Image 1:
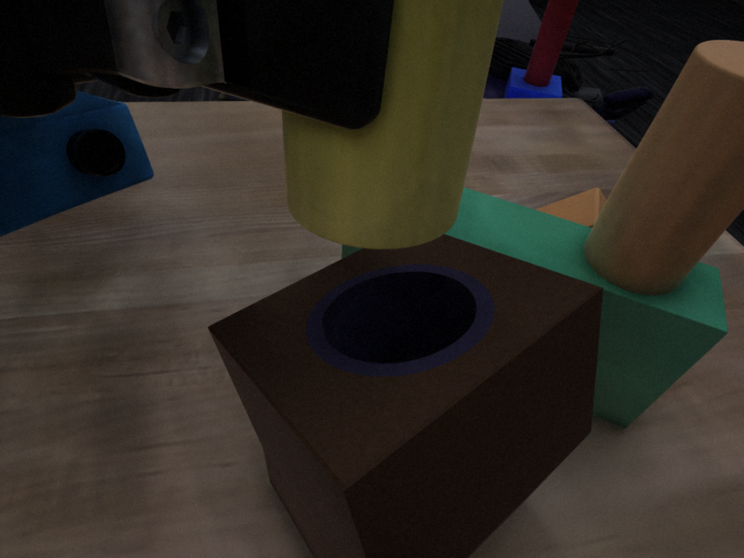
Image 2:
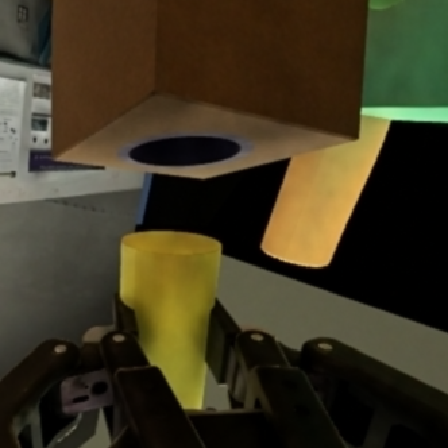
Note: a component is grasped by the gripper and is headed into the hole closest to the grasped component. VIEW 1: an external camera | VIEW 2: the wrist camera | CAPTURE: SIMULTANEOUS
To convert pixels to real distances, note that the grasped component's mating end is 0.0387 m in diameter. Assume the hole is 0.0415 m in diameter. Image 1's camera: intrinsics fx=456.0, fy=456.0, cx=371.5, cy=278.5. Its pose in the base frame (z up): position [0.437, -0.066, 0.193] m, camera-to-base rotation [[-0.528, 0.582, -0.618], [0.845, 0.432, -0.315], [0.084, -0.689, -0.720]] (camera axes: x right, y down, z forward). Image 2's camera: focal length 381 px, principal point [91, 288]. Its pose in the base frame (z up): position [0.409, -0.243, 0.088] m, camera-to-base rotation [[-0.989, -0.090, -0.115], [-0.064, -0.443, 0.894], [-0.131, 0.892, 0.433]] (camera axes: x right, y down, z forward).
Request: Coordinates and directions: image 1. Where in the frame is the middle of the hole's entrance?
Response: [397, 310]

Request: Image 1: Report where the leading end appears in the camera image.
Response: [371, 203]

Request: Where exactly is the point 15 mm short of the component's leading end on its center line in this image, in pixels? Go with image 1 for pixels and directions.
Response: [376, 137]

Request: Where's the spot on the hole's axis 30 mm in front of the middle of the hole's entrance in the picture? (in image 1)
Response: [377, 207]

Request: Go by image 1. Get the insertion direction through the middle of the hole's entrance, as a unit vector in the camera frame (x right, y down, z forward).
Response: [0.18, 0.85, 0.50]

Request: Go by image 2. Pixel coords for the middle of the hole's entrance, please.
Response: [183, 153]

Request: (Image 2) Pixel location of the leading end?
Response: [170, 241]

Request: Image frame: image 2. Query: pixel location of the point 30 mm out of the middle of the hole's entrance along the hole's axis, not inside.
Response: [180, 233]

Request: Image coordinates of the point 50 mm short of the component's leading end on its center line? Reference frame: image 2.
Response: [161, 354]

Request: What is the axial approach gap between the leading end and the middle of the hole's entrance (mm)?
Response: 32.7 mm

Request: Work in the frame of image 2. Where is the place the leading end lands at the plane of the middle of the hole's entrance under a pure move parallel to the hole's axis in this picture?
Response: [172, 154]

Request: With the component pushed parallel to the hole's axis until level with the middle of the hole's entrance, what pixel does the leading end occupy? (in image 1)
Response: [394, 319]

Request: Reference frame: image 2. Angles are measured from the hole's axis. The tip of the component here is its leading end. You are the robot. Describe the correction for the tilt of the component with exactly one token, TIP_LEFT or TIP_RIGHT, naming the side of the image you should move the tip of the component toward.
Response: TIP_LEFT

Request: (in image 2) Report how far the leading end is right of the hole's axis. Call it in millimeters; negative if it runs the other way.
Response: -3.8

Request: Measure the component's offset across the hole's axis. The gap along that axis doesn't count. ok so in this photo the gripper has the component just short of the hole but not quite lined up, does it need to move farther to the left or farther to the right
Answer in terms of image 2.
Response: farther to the right

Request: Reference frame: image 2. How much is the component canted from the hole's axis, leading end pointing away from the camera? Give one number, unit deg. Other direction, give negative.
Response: -15

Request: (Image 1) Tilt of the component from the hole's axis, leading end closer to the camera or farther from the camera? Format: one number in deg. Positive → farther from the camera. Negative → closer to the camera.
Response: 8

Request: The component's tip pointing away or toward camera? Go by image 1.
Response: away
